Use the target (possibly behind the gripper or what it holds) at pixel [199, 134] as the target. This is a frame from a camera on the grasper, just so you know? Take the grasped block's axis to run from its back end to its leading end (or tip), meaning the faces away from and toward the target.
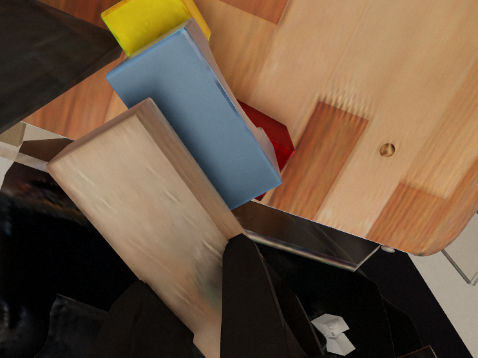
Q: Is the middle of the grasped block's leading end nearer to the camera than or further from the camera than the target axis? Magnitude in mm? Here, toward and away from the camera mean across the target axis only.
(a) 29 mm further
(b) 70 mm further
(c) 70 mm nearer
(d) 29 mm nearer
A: a

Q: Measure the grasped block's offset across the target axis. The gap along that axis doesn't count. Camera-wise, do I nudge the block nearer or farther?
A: nearer

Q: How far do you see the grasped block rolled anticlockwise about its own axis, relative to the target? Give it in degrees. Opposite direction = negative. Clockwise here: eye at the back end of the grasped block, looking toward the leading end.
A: 0.7

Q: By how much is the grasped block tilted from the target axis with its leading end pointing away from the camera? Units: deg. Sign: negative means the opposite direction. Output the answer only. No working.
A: 0.3

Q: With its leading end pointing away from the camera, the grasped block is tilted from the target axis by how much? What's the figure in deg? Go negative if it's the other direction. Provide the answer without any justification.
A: 0.3

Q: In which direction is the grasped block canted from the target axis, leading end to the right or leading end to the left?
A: right

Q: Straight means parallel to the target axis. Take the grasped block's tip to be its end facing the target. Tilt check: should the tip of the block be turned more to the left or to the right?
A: left
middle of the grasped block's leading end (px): (196, 235)
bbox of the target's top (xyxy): [101, 25, 285, 223]
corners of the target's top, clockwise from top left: (101, 76), (184, 25), (285, 185), (210, 223)
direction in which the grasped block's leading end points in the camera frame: [0.03, -0.33, 0.94]
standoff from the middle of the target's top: 12 mm
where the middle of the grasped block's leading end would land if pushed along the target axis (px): (199, 212)
